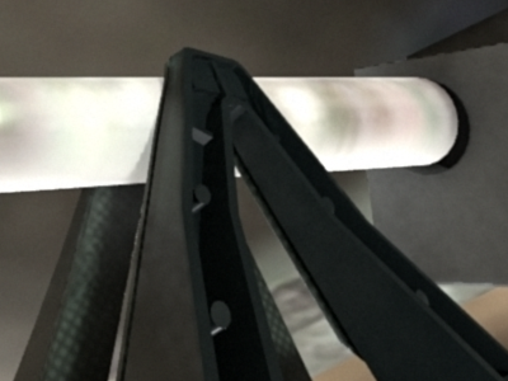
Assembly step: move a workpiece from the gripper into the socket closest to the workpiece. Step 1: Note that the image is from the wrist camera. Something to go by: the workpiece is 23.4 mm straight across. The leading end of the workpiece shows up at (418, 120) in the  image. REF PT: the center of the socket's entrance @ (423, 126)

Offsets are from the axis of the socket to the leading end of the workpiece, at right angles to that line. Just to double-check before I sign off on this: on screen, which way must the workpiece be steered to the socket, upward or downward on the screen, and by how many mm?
Downward, 1.6 mm
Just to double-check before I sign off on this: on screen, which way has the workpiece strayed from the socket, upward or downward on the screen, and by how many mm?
Upward, 1.6 mm
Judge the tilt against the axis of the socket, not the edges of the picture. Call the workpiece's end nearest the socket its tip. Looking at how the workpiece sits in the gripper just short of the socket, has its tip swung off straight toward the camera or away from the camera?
Its tip has swung 3° toward the camera.
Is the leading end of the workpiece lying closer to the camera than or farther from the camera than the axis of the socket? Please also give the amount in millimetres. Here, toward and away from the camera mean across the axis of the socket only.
0.2 mm farther
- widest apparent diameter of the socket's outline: 98 px
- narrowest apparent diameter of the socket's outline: 88 px
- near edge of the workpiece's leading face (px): (458, 119)
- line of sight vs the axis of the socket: 24°
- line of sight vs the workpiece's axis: 28°
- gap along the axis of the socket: 2.5 mm
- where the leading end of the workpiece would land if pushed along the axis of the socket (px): (422, 120)
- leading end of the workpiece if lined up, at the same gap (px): (420, 126)
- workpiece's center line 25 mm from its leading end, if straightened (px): (375, 121)
